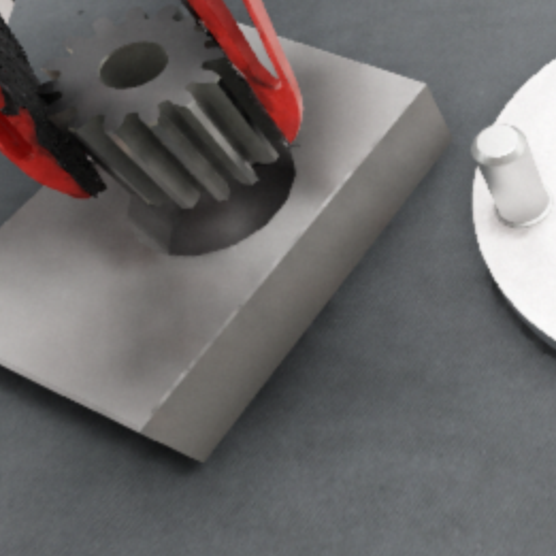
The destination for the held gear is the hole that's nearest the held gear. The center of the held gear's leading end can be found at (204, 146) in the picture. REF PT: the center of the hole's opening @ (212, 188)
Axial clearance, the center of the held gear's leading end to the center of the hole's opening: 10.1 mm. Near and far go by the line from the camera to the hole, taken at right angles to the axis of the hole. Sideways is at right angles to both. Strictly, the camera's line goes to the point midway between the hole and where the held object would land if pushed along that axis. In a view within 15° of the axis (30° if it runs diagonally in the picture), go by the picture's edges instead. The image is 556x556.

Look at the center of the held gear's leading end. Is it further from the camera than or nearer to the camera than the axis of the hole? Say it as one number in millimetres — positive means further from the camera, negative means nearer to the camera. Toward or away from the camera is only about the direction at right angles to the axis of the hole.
2
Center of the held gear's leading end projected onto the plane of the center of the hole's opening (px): (228, 172)
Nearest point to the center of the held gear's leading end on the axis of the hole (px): (186, 162)
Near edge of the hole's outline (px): (255, 233)
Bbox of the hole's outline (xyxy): [128, 127, 295, 256]
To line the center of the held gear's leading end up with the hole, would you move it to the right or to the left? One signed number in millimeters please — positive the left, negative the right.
6
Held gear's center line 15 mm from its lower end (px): (165, 101)
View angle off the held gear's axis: 53.2°
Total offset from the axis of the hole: 6 mm
